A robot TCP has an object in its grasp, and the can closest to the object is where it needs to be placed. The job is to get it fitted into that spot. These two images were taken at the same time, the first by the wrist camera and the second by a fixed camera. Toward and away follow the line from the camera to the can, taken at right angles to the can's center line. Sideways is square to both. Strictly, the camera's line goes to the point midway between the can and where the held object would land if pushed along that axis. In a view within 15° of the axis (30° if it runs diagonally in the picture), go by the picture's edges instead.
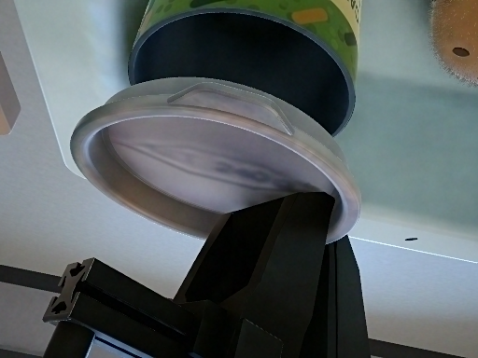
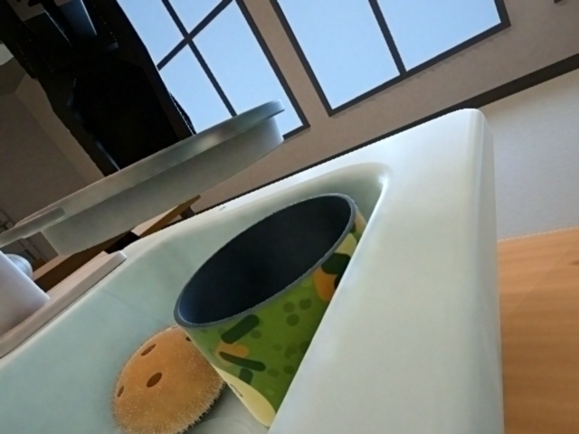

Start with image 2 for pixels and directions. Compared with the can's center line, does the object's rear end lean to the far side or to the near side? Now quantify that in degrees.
Far side, 0.2°
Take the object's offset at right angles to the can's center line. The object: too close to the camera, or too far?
Too close
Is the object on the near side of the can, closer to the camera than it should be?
Yes
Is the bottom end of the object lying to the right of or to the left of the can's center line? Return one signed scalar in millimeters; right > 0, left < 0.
-9
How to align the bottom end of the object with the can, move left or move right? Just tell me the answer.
Right
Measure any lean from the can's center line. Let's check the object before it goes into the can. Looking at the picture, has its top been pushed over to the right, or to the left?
Right
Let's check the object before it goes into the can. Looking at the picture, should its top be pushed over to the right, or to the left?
Left
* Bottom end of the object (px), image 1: [223, 158]
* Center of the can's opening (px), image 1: [239, 97]
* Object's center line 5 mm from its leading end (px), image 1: [218, 177]
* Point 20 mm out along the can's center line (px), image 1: [227, 156]
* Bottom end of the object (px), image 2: [180, 190]
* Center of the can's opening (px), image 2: [262, 249]
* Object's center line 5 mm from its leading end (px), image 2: [170, 173]
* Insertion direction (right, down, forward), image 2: [0.50, 0.81, 0.30]
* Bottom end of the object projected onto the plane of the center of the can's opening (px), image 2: [241, 277]
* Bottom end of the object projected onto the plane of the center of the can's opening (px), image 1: [242, 65]
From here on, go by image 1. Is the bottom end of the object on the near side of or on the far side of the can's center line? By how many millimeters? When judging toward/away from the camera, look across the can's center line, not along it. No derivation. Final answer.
Near side, 13 mm
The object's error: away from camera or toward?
Toward the camera.
